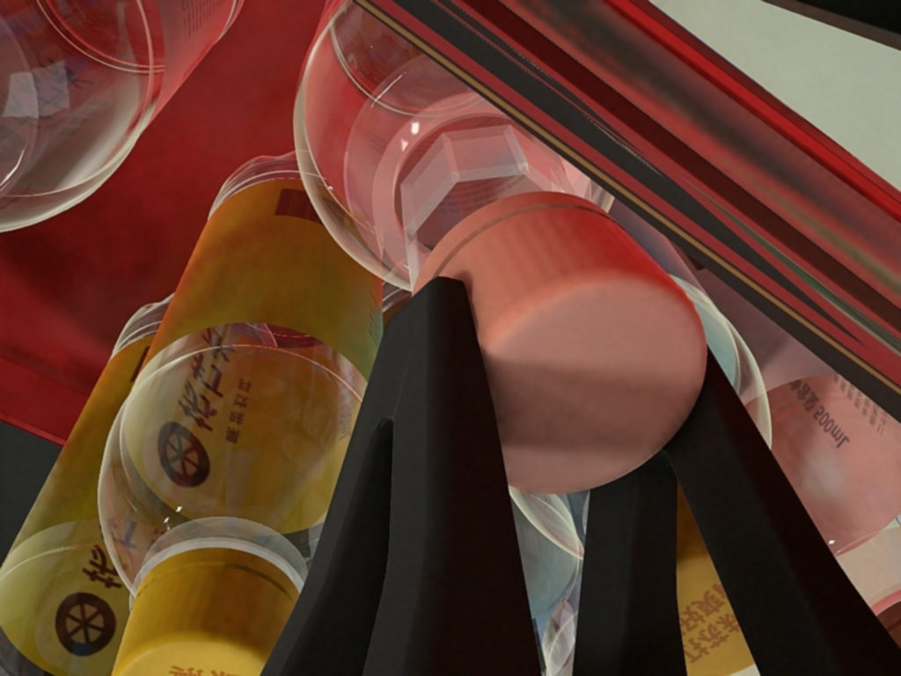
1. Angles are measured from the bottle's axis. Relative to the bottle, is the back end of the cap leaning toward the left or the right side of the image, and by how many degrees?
Toward the right side, 11 degrees

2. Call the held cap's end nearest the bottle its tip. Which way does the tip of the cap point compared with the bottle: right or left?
Left

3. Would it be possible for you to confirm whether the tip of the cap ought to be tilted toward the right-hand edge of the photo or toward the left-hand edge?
It ought to be tilted toward the right-hand edge.

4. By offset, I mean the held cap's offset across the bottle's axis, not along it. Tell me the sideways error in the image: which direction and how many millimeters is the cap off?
Right, 1.6 mm

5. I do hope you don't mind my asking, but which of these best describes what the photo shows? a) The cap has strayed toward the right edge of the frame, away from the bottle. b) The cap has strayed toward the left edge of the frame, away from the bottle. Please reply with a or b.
a

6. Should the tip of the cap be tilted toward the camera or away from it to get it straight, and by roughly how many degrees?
Away from the camera, 8°

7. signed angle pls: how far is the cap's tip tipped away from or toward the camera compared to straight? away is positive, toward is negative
-8°

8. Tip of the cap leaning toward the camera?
Yes

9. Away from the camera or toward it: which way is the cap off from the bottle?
away
